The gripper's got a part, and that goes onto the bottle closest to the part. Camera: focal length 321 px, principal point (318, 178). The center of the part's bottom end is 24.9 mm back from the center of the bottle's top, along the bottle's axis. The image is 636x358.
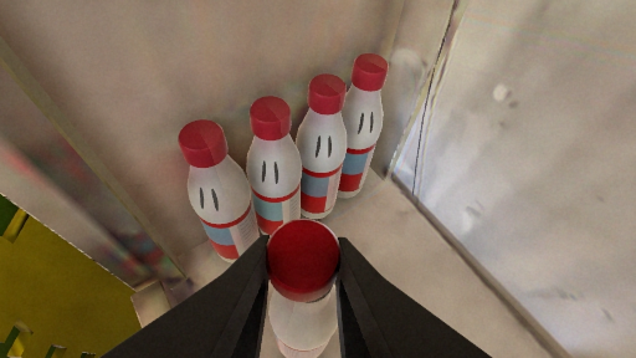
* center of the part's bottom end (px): (303, 264)
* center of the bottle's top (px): (309, 276)
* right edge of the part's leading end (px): (338, 268)
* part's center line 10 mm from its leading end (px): (303, 256)
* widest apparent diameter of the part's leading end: 72 px
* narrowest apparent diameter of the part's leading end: 71 px
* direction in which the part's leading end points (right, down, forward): [-0.05, 0.49, 0.87]
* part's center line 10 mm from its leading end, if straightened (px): (303, 254)
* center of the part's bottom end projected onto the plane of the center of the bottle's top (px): (301, 285)
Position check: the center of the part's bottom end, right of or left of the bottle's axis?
left
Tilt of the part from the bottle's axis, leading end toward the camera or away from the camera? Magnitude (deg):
away, 5 degrees
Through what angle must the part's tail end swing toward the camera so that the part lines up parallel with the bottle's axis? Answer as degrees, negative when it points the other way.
-5
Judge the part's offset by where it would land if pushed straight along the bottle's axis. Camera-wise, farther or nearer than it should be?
Nearer
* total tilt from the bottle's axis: 5 degrees
